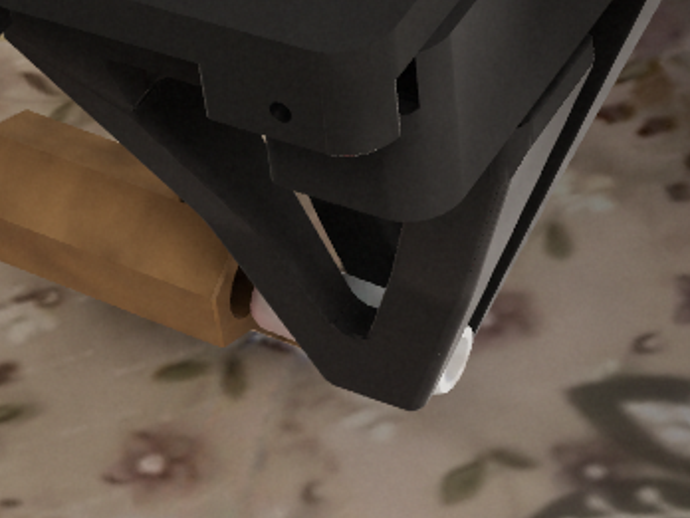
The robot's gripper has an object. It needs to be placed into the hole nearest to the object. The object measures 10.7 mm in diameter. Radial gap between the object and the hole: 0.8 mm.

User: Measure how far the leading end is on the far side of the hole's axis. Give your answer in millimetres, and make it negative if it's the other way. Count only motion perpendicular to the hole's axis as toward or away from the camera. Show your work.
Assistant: Leading end at (267,287), hole at (253,275)
Gap along the axis ≈ 1.7 mm
Pushed straight in, it lands at (256,282)
Its miss has a component of 5.5 px away from the camera
Scale that way ≈ 2.82 px/mm
Offset = 5.5 / 2.82 = 2.0 mm
So: +2.0
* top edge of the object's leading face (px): (282,249)
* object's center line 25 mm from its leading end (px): (433,351)
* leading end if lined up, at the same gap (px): (264,279)
